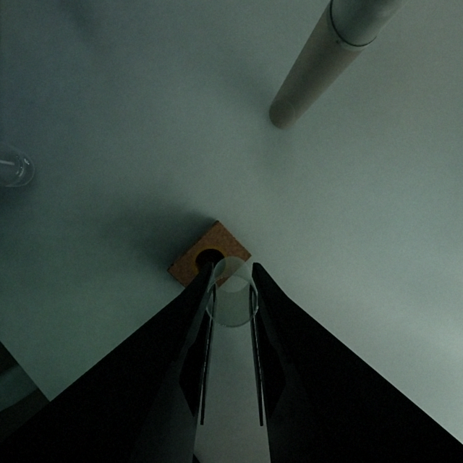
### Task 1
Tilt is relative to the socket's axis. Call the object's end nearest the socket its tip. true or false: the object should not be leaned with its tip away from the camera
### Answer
true
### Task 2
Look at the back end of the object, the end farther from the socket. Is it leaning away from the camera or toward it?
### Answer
Toward it
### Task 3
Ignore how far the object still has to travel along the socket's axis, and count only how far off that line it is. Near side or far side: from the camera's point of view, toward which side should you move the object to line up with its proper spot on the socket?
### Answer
Near side
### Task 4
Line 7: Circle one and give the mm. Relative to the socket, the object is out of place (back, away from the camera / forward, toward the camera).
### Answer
Back, away from the camera, 3 mm
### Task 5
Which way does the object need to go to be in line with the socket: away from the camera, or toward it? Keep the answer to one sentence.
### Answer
It needs to go toward the camera.
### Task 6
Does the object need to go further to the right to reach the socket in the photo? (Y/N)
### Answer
N
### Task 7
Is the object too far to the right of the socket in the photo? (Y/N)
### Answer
Y
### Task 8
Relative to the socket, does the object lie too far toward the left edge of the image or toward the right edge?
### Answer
It lies too far toward the right edge.
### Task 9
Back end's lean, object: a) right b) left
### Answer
b
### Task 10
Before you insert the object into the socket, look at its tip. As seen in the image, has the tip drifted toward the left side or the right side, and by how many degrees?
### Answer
The right side, 7.4 degrees
